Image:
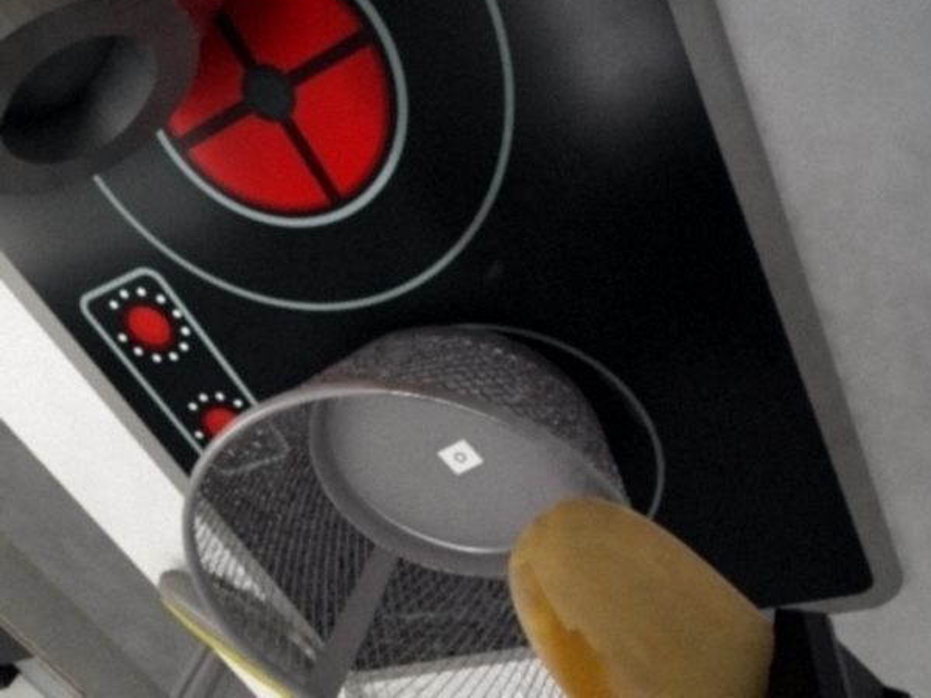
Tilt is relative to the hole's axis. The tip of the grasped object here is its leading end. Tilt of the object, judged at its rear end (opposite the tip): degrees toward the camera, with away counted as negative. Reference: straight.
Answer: -1.8°

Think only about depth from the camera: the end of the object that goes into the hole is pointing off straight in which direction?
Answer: Toward the camera

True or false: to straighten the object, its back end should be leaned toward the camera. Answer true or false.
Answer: true

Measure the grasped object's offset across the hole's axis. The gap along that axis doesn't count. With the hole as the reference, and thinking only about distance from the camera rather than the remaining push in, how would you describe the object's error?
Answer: Further from the camera than the target

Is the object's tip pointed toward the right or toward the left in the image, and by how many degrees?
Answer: Toward the left, 4.9°

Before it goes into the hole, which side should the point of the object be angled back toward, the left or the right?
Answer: It should be angled back toward the right.

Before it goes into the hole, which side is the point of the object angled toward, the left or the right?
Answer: It's angled toward the left.

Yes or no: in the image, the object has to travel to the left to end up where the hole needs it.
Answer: Yes
